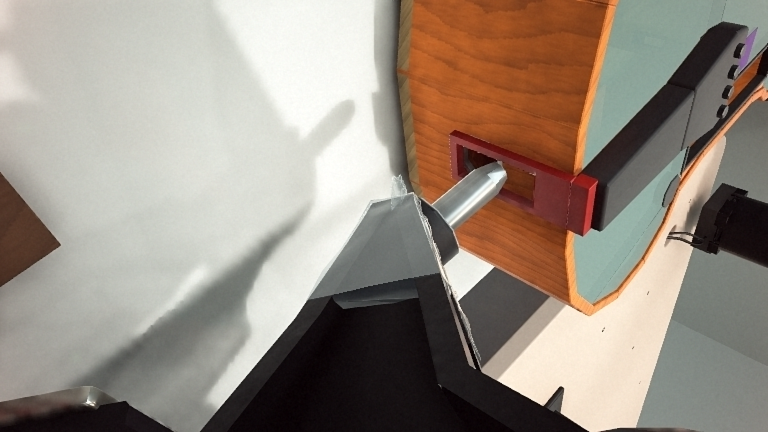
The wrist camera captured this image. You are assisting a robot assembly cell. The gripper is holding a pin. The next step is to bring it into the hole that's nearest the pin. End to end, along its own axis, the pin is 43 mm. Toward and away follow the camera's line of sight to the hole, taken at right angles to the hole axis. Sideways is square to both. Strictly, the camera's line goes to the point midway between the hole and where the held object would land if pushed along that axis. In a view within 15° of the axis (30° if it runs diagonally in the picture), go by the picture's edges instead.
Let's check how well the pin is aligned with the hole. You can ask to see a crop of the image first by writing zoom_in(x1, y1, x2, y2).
zoom_in(380, 20, 680, 320)
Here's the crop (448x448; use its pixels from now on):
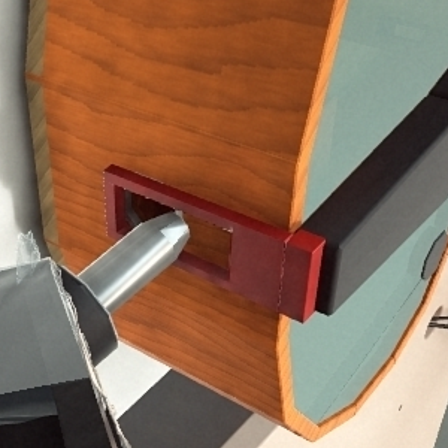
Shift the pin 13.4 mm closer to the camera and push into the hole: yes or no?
No. That move goes the wrong way. Swing the pin's tail end 18° closer to the camera, pivoting on its leading end. Move the pin 13.4 mm farther from the camera. Then slide it straight in.
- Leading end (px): (179, 223)
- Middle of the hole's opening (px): (171, 231)
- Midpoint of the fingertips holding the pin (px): (26, 304)
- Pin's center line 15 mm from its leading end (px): (113, 278)
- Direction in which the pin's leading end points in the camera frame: [0.76, -0.62, 0.19]
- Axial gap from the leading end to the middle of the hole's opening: 8.5 mm
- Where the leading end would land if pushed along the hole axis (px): (209, 198)
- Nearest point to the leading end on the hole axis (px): (142, 255)
